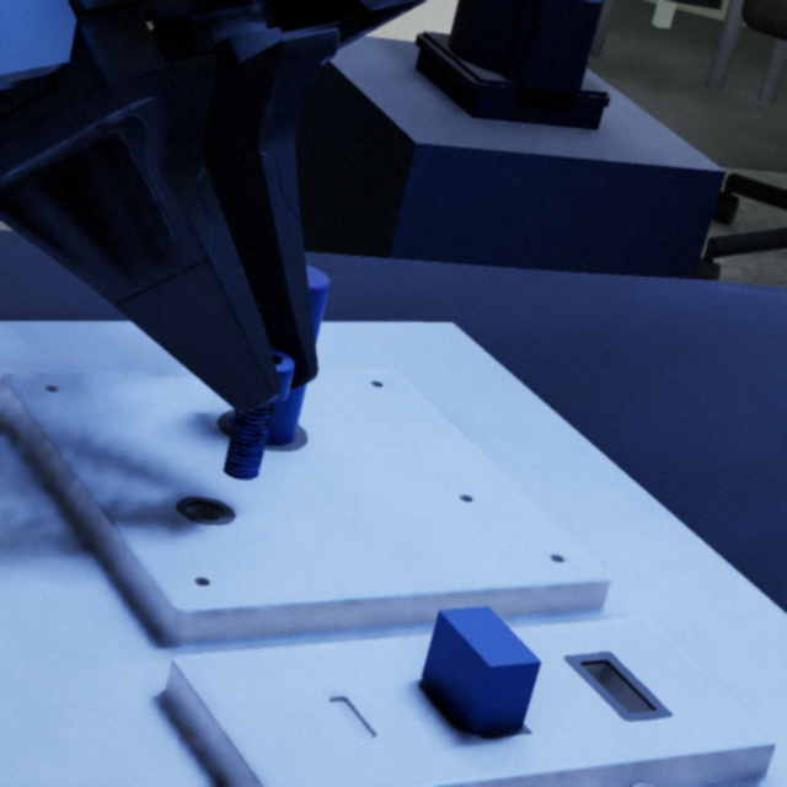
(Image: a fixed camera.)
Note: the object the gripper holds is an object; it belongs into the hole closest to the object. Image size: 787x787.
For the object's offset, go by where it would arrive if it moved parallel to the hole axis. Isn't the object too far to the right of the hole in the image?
Yes
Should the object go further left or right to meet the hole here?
left
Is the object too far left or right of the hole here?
right
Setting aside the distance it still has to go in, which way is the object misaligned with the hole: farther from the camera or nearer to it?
Farther
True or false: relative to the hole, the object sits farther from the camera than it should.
True
